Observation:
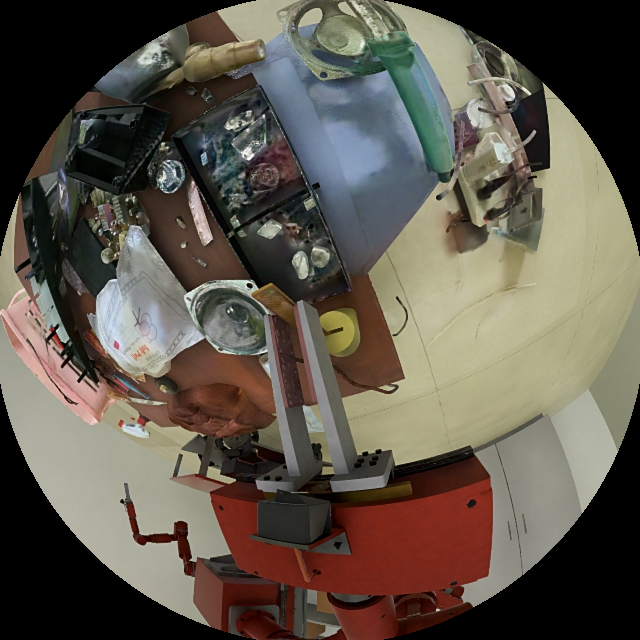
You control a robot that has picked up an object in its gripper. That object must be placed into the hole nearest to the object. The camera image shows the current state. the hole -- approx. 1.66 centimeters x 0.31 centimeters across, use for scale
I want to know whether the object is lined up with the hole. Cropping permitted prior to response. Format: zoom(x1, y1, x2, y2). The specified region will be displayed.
zoom(290, 280, 390, 380)
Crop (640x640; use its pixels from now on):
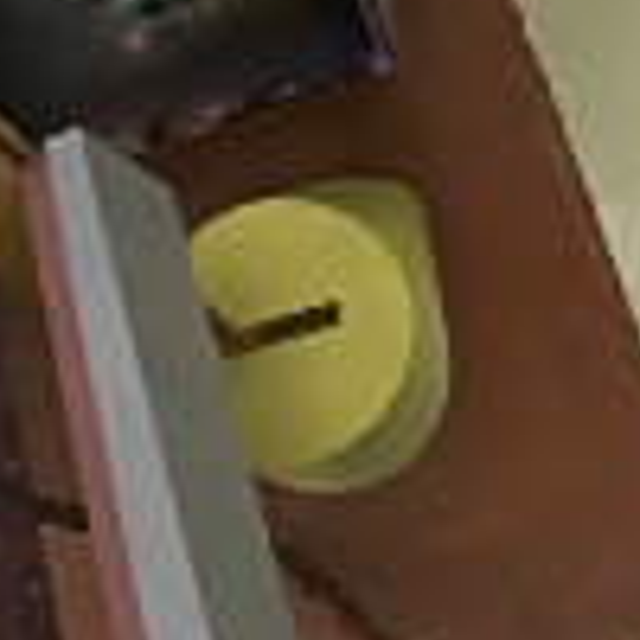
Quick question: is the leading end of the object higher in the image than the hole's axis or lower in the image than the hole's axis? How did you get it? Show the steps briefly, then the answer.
Leading end at (194, 367), hole at (275, 331)
Gap along the axis ≈ 3.5 mm
Pushed straight in, it lands at (204, 372)
Its miss has a component of 36.4 px toward the bottom of the picture
Scale that way ≈ 8.12 px/mm
Offset = 36.4 / 8.12 = 4.5 mm
Answer: Lower
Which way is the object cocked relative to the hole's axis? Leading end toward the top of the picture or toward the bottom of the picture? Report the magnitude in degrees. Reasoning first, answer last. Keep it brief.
Leading end at (194, 367)
30 mm back along its center line: (71, 270)
If it were straight, that would be at (99, 315)
The difference has a component of 49.0 px toward the top of the picture
At about 9.63 px/mm, that's 49.0 / 9.63 = 5.1 mm
Its back end leans asin(5.1 / 30) = 10° that way, so its leading end points toward the bottom of the picture
Answer: 10° down
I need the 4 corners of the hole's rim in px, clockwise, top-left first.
(209, 338), (337, 299), (344, 323), (214, 362)
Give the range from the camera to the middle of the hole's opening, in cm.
17.3 cm
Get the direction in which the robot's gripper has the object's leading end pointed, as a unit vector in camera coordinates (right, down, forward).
[0.42, 0.39, 0.82]
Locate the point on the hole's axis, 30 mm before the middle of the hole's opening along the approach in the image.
(196, 273)
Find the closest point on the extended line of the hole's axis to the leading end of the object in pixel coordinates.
(267, 325)
